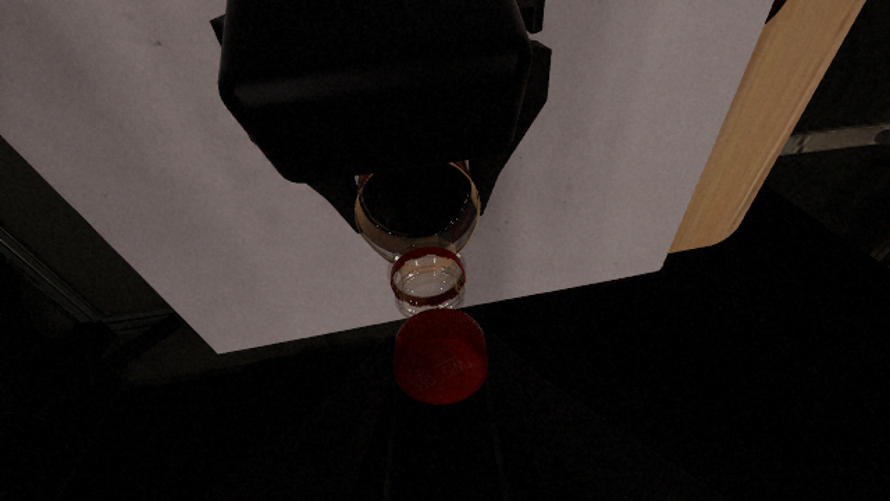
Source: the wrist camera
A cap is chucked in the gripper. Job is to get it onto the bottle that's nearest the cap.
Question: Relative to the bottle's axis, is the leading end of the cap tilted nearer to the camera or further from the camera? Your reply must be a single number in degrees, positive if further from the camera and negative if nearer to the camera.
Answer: 17
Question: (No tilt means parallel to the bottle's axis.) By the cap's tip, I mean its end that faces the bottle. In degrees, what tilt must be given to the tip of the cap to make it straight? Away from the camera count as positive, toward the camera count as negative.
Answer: -17°
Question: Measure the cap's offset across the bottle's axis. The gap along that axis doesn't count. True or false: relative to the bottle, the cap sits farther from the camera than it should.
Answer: False
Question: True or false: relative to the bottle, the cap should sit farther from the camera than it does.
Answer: True
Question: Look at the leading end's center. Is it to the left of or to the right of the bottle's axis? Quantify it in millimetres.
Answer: right, 1 mm
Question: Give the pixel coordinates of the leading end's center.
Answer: [440, 344]
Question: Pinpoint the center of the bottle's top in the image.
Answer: [431, 304]
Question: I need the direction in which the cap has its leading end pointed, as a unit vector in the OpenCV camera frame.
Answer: [-0.04, -0.41, 0.91]
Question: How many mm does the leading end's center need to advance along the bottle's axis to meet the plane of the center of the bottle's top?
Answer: 19 mm
